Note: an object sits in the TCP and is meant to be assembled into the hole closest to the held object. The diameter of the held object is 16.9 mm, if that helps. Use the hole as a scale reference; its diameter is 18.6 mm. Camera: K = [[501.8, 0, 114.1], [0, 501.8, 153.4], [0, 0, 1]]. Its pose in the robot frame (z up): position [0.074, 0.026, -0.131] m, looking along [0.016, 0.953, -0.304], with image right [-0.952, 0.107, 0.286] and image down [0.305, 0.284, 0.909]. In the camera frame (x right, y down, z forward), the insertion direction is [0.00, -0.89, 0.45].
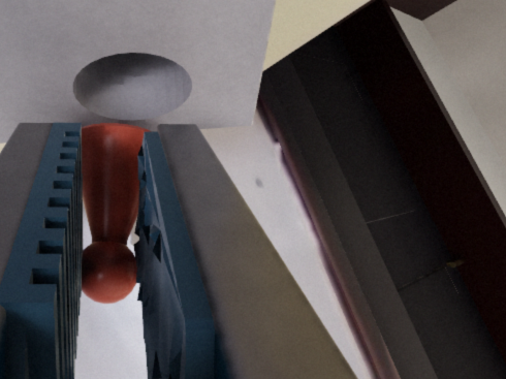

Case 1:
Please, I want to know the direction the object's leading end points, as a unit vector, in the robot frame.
[-0.35, 0.09, -0.93]
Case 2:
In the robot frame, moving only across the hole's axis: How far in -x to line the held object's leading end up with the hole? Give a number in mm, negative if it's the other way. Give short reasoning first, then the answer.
Move right ≈ 2.5 mm, along [-0.95, 0.09, 0.29]
Move away from the camera ≈ -9.1 mm, along [0.13, 0.98, 0.14]
x: 2.5 × -0.95 + -9.1 × 0.13 = -3.6 mm
Final answer: +3.6
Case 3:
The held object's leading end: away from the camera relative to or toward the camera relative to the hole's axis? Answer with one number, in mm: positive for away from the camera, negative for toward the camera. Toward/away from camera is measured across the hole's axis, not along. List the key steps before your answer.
Leading end at (117, 142), hole at (132, 90)
Gap along the axis ≈ 4.5 mm
Pushed straight in, it lands at (117, 119)
Its miss has a component of 29.5 px away from the camera
Scale that way ≈ 3.23 px/mm
Offset = 29.5 / 3.23 = 9.1 mm
Final answer: +9.1
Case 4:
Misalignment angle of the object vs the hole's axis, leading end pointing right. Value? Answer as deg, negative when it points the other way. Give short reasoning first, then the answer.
Leading end at (117, 142)
20 mm back along its center line: (107, 261)
If it were straight, that would be at (117, 259)
The difference has a component of 9.7 px left
At about 6.5 px/mm, that's 9.7 / 6.5 = 1.5 mm
Its rear end leans asin(1.5 / 20) = 4° that way, so its leading end points right
Final answer: +4
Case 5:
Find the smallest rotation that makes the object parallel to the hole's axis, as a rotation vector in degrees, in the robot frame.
[4, -5, -2]
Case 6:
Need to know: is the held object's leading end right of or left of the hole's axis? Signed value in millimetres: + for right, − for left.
-2.5
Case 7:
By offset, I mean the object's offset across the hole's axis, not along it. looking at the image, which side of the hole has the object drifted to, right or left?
left
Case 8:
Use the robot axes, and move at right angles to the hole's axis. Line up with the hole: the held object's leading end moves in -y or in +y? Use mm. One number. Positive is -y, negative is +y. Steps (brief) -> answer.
Move right ≈ 2.5 mm, along [-0.95, 0.09, 0.29]
Move away from the camera ≈ -9.1 mm, along [0.13, 0.98, 0.14]
y: 2.5 × 0.09 + -9.1 × 0.98 = -8.7 mm
Final answer: +8.7
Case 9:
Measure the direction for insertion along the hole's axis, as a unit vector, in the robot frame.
[-0.27, 0.17, -0.95]
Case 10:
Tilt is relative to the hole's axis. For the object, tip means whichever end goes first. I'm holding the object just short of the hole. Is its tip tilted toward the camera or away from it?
Toward the camera.
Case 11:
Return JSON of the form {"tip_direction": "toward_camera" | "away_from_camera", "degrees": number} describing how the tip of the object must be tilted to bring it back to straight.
{"tip_direction": "away_from_camera", "degrees": 5}
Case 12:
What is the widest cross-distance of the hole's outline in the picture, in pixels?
119 px
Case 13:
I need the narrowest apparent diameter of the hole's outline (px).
67 px
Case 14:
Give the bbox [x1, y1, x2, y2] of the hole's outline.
[72, 52, 191, 120]
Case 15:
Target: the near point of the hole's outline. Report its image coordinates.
(132, 52)
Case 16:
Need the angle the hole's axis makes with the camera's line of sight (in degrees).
56°
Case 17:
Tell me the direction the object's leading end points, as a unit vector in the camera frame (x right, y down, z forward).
[0.08, -0.93, 0.36]
